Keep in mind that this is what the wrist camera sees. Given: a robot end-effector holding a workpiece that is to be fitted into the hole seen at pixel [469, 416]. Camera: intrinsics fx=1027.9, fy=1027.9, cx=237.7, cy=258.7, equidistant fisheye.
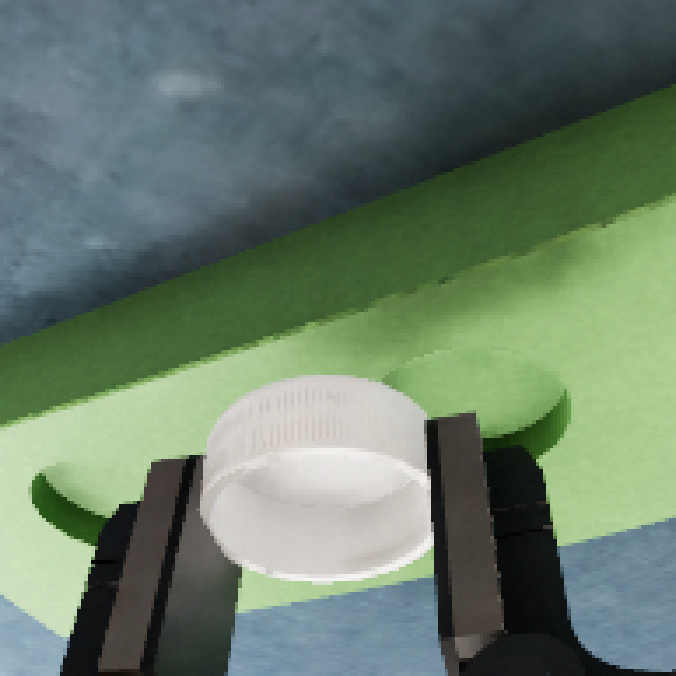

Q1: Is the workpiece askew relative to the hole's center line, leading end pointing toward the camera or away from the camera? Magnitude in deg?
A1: 0 deg
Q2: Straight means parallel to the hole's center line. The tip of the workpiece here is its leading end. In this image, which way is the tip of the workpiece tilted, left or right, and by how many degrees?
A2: Left, 6 degrees
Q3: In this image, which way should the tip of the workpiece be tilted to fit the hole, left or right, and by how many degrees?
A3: Right, 6 degrees
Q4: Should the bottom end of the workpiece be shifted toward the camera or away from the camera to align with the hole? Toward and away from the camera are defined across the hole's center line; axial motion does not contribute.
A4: Away
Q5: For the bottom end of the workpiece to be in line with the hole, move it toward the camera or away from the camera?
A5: Away
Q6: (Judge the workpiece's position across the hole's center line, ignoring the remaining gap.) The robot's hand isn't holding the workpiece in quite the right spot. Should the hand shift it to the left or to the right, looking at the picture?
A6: It should shift it to the right.
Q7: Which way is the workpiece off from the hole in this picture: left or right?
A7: left
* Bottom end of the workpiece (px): (323, 441)
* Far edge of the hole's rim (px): (462, 475)
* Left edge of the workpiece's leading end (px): (211, 443)
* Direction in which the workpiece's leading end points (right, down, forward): [0.05, -0.68, 0.73]
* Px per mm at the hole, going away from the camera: 3.9
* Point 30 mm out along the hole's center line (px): (468, 577)
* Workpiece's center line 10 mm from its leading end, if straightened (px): (316, 501)
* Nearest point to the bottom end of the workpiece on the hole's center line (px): (469, 520)
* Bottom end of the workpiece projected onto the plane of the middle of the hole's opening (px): (335, 333)
